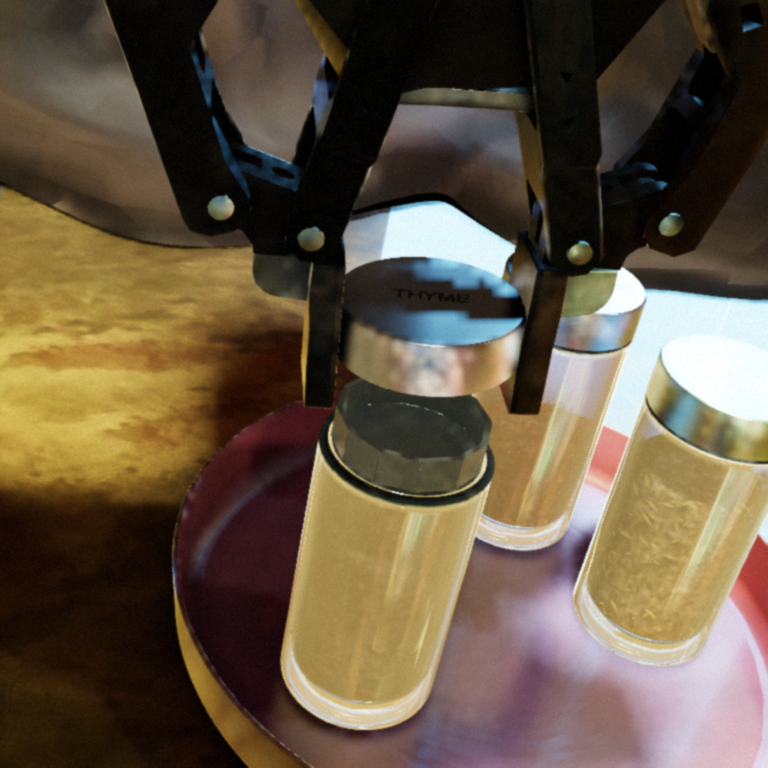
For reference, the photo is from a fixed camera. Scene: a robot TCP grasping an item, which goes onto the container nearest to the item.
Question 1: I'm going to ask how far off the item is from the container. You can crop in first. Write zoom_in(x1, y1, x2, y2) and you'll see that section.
zoom_in(260, 250, 550, 540)
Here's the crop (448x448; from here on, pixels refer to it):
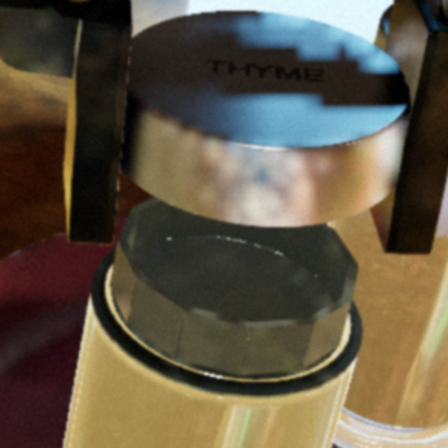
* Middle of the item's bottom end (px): x=255, y=148
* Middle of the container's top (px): x=239, y=252
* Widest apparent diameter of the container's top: 242 px
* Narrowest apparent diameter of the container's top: 133 px
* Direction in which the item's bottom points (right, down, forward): [-0.08, 0.85, 0.53]
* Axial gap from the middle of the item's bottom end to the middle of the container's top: 17.8 mm
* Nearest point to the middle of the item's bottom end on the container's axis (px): x=262, y=154
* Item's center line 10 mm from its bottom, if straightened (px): x=269, y=90

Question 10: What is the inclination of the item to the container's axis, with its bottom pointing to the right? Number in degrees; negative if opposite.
5

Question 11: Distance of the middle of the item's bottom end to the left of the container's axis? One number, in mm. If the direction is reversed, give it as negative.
1.1

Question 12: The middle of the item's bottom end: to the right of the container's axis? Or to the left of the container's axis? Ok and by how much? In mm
1.1 mm left

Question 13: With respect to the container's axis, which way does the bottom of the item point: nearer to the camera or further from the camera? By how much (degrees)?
0°

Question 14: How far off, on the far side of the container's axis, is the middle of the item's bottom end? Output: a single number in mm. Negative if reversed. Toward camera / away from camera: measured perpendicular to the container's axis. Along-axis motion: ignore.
1.3

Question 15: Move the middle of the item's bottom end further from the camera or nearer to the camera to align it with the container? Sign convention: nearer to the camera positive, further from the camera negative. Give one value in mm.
1.3
